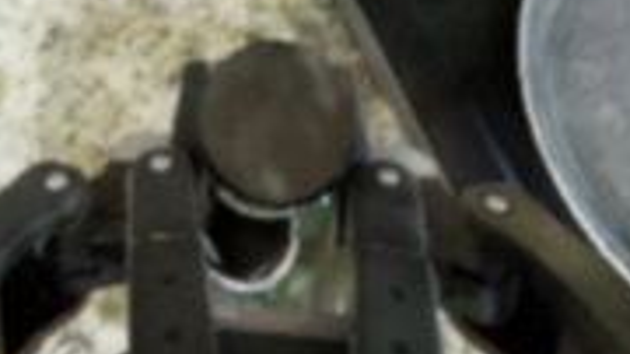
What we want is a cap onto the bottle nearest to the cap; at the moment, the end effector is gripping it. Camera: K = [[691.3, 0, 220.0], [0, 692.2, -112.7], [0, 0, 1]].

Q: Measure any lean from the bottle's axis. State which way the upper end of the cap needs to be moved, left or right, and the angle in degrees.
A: Left, 3.3 degrees
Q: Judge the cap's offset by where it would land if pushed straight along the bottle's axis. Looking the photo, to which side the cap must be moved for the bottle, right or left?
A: Left
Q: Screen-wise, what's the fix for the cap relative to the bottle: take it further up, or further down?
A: Take it further down on the screen.
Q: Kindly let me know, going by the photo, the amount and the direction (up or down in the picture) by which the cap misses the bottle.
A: Up, 15 mm
